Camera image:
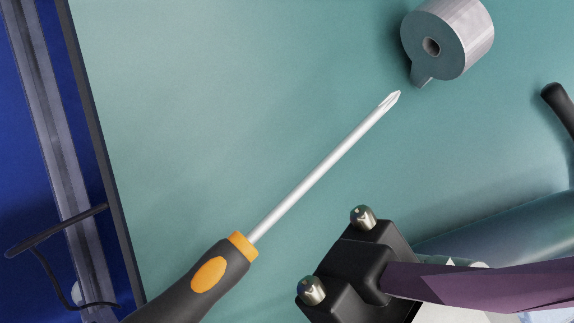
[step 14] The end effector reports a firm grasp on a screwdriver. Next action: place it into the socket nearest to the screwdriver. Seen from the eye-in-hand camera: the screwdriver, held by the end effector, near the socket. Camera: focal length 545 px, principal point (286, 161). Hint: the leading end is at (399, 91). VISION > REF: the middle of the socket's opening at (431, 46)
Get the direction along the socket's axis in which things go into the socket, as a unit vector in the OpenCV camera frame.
[0.73, -0.60, 0.33]
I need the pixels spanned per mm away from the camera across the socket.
1.6
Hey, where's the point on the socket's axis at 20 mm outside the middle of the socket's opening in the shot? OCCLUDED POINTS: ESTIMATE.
(399, 73)
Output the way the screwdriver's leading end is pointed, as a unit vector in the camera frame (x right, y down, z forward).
[0.70, -0.68, 0.23]
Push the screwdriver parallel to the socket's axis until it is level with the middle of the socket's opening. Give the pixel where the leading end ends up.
(450, 47)
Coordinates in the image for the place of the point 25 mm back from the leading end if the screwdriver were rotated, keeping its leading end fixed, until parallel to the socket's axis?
(353, 130)
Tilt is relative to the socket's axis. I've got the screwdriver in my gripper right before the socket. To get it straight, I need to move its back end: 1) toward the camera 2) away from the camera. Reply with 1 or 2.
1
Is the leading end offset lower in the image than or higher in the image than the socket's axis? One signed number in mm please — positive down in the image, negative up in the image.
5.1
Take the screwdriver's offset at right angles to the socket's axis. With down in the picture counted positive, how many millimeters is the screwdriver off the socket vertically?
5.1 mm
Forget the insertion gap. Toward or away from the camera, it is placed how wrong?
Too much toward the camera
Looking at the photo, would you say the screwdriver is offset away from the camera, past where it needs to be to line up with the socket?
No
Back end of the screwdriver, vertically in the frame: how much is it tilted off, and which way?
4.0°, down
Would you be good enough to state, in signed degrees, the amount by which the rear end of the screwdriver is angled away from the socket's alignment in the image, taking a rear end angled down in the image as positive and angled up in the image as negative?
+4.0°
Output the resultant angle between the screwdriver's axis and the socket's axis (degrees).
7.1
